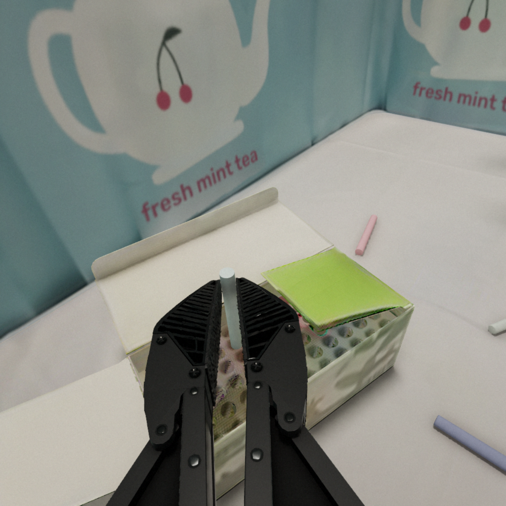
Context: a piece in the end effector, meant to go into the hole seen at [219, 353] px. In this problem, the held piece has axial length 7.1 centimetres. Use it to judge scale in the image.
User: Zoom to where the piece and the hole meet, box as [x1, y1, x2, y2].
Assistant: [200, 310, 300, 410]
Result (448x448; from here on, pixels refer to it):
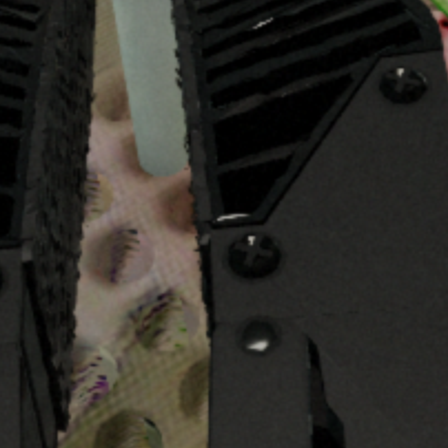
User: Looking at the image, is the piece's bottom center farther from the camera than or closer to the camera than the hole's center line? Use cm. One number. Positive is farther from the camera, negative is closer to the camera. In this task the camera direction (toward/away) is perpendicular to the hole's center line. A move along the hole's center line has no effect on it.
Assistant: +0.32
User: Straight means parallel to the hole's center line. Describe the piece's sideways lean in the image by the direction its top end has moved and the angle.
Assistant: Right, 2°
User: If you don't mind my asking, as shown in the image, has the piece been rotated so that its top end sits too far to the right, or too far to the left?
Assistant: Its top end sits 2° too far to the right.
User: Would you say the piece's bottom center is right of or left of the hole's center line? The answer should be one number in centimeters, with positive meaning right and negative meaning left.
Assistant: +1.30
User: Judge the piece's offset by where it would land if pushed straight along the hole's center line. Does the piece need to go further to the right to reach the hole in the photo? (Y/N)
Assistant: N
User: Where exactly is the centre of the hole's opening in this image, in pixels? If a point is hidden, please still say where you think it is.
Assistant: (85, 196)
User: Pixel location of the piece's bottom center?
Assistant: (164, 156)
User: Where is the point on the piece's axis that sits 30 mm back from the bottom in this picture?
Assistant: (147, 36)
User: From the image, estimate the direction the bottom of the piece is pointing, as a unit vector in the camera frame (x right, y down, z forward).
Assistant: [0.05, 0.75, 0.66]
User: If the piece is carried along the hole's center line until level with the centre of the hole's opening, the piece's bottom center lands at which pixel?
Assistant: (164, 158)
